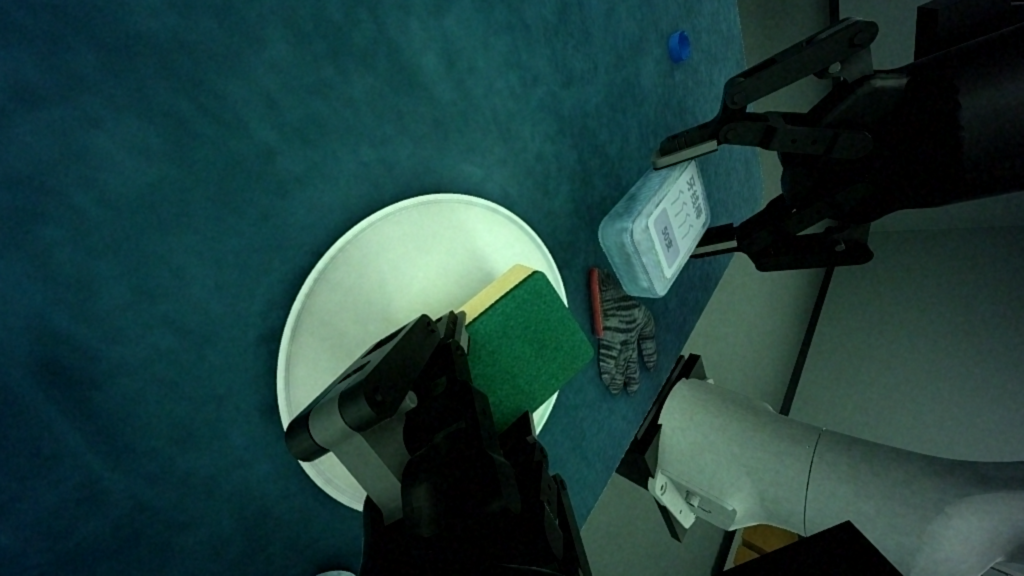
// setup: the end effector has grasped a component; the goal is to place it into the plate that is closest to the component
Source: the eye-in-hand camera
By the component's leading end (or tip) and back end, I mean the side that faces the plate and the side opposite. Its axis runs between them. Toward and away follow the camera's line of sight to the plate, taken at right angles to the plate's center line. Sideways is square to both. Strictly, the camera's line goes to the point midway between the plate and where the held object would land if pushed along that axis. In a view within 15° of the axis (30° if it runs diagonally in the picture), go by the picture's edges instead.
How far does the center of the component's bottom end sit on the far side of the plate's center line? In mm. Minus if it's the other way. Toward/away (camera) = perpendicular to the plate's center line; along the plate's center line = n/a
-1.7

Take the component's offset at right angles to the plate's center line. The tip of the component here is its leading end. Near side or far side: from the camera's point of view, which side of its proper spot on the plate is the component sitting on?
Near side

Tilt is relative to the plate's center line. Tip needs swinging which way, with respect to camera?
Toward the camera.

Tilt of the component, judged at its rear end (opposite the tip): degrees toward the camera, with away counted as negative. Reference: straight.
13°

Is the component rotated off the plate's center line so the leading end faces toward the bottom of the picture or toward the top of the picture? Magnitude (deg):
up, 12°

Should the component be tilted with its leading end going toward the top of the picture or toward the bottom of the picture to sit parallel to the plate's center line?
down

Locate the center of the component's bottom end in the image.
[480, 356]

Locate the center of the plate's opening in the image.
[465, 353]

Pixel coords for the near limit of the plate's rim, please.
[307, 291]

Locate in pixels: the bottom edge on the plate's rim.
[399, 512]

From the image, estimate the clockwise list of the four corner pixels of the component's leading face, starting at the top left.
[369, 378], [518, 260], [569, 338], [442, 451]

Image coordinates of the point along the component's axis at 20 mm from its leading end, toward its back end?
[491, 368]

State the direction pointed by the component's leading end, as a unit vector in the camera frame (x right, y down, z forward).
[-0.38, -0.17, 0.91]

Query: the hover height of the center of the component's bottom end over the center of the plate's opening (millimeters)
18.1 mm

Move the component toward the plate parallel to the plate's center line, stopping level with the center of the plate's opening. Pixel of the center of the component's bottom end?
[464, 350]

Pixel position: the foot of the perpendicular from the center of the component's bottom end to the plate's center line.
[481, 360]
